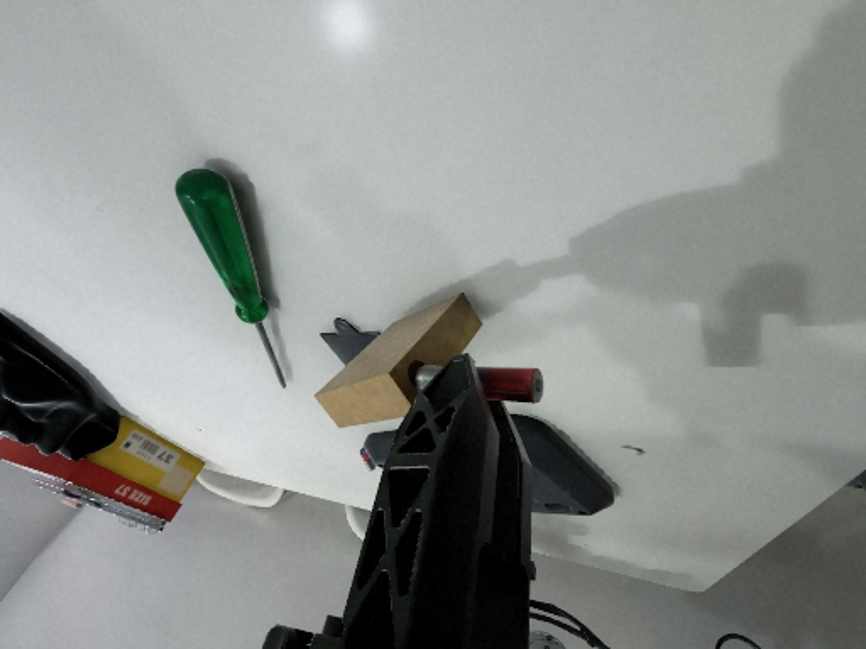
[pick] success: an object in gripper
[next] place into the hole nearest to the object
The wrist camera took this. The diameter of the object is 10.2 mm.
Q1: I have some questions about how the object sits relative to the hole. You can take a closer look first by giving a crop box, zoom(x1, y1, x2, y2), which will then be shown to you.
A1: zoom(380, 300, 550, 470)
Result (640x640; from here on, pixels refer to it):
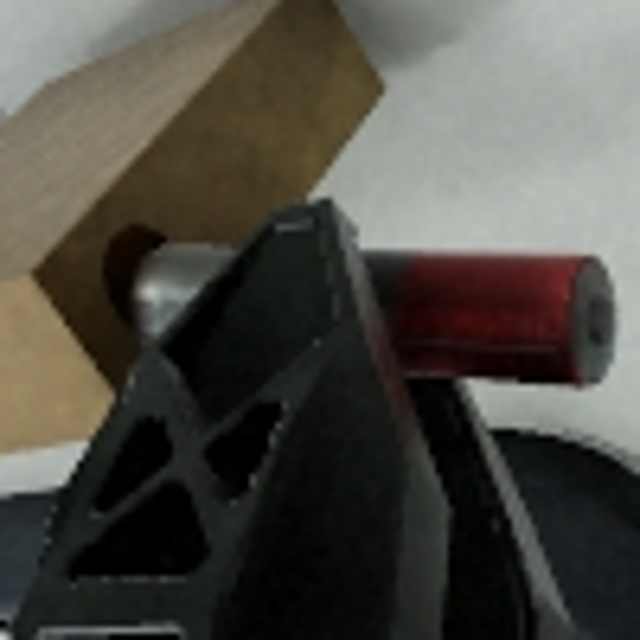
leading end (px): x=158, y=300
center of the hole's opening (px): x=144, y=278
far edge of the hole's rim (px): x=181, y=268
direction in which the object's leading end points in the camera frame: [-0.79, 0.06, 0.61]
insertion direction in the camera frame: [-0.71, 0.27, 0.65]
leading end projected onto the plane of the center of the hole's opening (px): x=129, y=308
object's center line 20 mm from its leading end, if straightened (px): x=319, y=259

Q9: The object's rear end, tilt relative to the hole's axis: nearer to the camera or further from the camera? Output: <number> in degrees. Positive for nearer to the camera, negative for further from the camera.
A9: -4

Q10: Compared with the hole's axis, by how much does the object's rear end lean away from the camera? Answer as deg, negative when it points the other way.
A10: 4

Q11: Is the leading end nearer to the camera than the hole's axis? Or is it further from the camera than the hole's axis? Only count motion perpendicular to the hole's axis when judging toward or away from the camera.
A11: nearer

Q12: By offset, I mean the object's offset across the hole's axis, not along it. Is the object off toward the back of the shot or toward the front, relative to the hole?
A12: Toward the front

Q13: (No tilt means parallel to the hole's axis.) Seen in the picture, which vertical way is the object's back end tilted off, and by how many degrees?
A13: Down, 13°

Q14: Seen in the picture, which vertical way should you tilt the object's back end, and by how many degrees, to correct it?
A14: Up, 13°

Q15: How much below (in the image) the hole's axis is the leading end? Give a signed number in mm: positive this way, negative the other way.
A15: 2
